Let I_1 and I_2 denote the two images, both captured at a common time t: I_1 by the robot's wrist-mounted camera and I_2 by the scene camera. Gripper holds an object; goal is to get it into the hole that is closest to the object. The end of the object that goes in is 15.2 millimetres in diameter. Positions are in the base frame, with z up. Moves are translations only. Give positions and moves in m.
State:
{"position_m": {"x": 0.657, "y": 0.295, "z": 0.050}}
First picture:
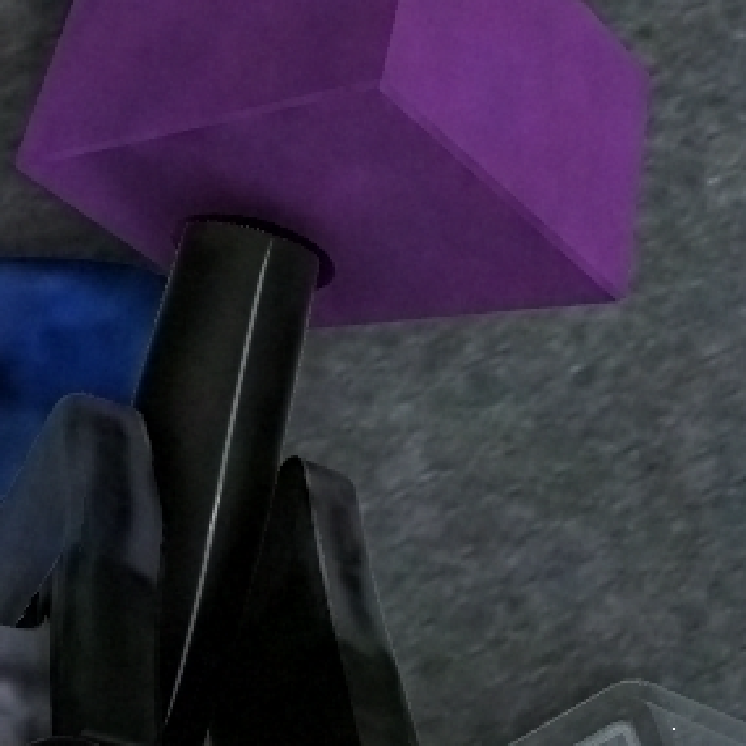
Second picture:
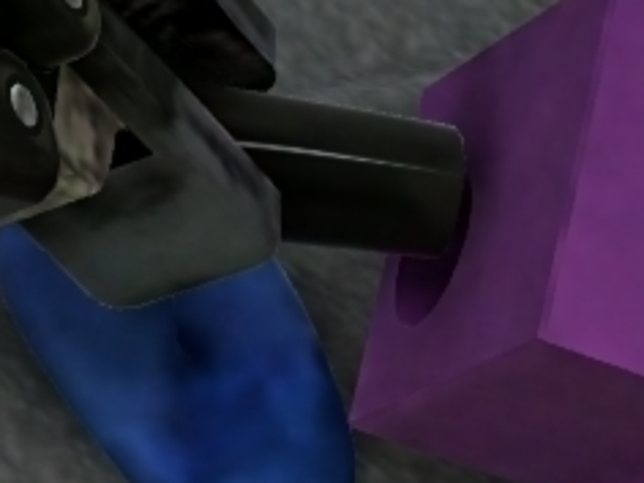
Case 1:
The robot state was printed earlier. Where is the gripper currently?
{"x": 0.657, "y": 0.295, "z": 0.050}

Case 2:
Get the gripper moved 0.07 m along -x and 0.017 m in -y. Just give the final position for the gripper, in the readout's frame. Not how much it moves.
{"x": 0.587, "y": 0.278, "z": 0.050}
